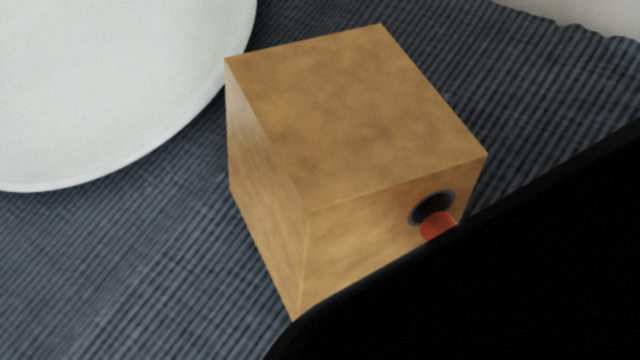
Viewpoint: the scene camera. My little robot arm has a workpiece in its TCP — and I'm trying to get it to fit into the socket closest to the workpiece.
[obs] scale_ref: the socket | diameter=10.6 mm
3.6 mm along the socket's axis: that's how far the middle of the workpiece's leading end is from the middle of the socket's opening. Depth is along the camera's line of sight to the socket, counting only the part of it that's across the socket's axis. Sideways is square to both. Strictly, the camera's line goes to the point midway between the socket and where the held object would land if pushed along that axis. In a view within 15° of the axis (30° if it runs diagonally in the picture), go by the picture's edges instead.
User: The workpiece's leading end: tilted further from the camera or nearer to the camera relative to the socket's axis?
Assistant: further
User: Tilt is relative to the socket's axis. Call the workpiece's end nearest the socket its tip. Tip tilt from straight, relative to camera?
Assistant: 8° away from the camera.
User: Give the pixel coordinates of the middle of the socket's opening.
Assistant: [431, 208]
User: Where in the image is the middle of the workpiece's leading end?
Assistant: [434, 223]
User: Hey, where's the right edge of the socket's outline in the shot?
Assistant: [450, 195]
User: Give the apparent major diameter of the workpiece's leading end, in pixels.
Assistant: 36
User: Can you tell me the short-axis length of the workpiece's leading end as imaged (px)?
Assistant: 20
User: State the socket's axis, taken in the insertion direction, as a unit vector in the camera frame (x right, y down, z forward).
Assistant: [-0.42, -0.72, 0.56]
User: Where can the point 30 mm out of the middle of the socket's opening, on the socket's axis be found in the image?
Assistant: [508, 317]
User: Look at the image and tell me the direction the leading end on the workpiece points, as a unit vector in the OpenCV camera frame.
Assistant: [-0.38, -0.65, 0.66]
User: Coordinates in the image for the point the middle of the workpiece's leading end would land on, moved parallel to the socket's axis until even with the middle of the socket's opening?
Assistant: [425, 212]
